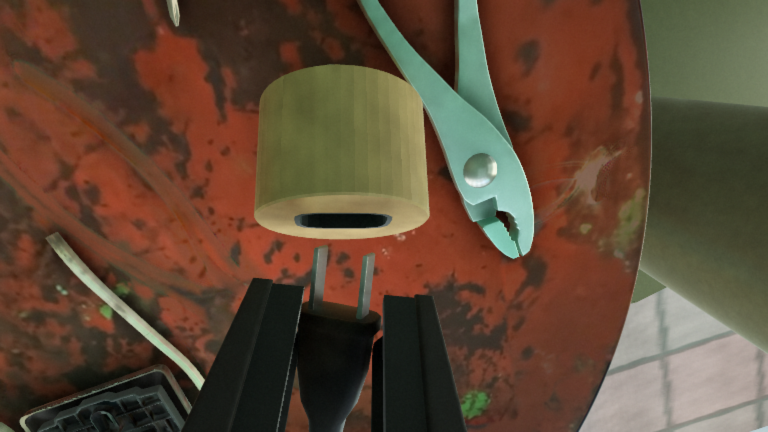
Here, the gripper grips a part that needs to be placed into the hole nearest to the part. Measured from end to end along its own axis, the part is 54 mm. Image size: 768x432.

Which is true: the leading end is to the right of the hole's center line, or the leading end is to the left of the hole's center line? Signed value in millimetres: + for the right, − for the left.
0
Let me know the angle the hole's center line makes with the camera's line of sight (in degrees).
75
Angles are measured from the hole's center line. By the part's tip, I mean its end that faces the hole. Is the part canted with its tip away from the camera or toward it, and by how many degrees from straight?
Tip toward the camera, 20°
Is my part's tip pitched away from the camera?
No.
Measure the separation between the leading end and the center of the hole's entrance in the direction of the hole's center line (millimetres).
10
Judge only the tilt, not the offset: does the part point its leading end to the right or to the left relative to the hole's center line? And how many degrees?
6° right
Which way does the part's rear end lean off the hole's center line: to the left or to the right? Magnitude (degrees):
6° left
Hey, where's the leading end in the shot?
x=345, y=250
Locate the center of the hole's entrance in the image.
x=343, y=221
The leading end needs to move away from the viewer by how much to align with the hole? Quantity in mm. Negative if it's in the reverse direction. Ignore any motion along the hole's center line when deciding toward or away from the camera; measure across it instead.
8
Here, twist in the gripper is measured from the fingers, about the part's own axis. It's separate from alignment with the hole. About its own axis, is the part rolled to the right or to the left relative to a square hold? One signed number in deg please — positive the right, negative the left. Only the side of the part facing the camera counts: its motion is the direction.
-21
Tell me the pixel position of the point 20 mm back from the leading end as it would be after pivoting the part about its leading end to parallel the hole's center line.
x=345, y=330
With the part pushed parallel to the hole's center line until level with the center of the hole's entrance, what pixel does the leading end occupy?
x=344, y=213
